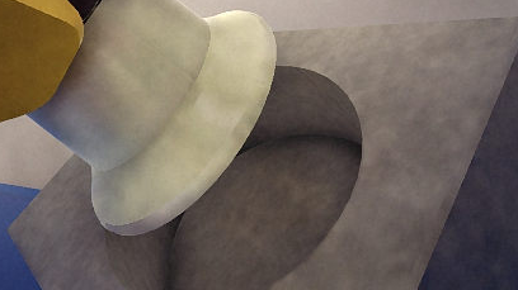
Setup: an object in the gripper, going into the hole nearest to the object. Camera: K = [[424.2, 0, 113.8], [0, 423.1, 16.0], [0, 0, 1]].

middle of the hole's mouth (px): (214, 163)
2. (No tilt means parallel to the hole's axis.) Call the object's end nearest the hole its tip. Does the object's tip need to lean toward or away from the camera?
It needs to lean away from the camera.
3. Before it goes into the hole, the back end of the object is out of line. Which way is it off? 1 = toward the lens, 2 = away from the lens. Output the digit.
2
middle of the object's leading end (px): (178, 114)
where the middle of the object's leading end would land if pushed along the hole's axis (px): (197, 136)
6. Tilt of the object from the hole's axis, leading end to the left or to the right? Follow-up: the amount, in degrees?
right, 12°
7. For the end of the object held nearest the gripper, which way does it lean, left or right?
left
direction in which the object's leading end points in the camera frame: [0.77, 0.62, 0.17]
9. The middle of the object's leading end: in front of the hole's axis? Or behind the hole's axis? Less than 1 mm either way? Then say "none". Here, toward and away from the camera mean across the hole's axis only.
behind
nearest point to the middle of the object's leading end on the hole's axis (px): (194, 138)
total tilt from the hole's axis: 13°
